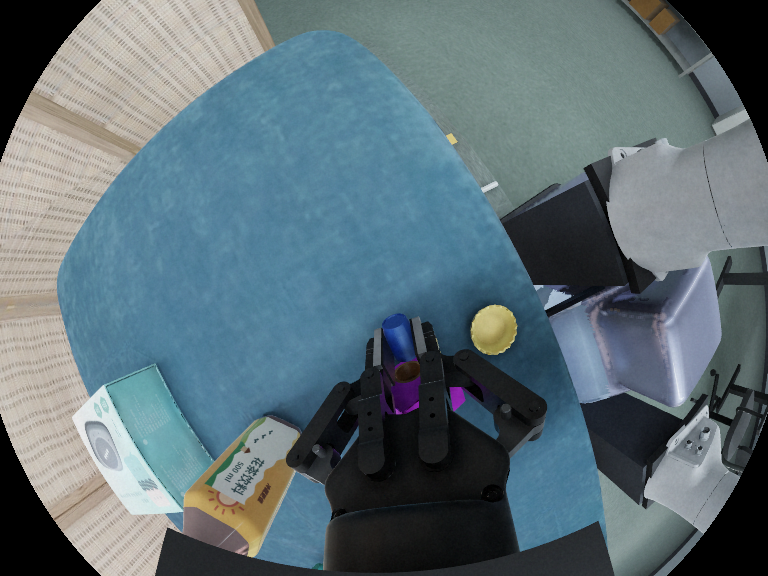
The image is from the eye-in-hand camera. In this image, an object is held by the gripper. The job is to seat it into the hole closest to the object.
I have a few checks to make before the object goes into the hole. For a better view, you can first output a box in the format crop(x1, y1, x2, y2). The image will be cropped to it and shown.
crop(350, 290, 460, 400)
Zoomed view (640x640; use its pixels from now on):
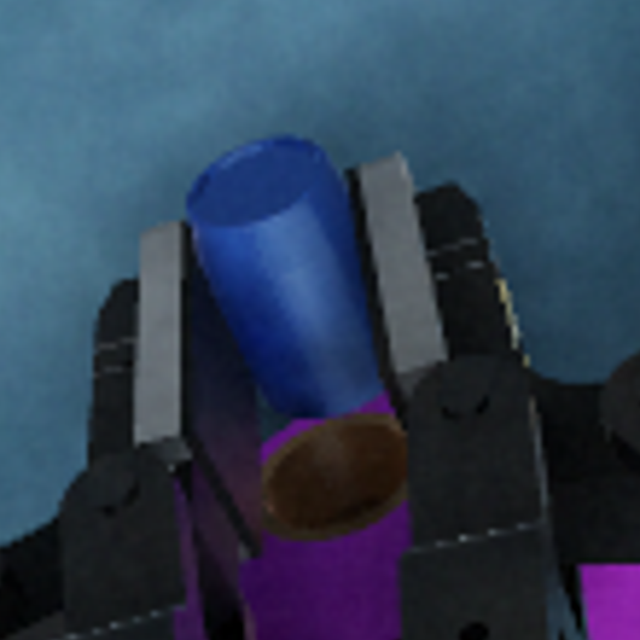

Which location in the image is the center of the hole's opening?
[337, 474]

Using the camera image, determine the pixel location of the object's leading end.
[334, 364]

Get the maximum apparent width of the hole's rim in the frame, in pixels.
155 px

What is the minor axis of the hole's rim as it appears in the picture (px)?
92 px

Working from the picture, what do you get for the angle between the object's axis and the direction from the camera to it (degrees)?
51°

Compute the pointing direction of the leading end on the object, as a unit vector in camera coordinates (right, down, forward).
[0.35, 0.84, 0.42]

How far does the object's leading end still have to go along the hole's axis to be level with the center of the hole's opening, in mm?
18.8 mm

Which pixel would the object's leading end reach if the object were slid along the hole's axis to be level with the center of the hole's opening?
[381, 476]

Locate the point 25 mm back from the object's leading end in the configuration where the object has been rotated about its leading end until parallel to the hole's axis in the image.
[264, 197]

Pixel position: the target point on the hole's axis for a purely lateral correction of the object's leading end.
[289, 364]

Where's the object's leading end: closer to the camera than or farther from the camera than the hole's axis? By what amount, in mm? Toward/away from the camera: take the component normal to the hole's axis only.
Closer, 4.1 mm

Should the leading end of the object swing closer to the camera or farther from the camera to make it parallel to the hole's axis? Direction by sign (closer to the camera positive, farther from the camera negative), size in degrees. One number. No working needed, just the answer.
5
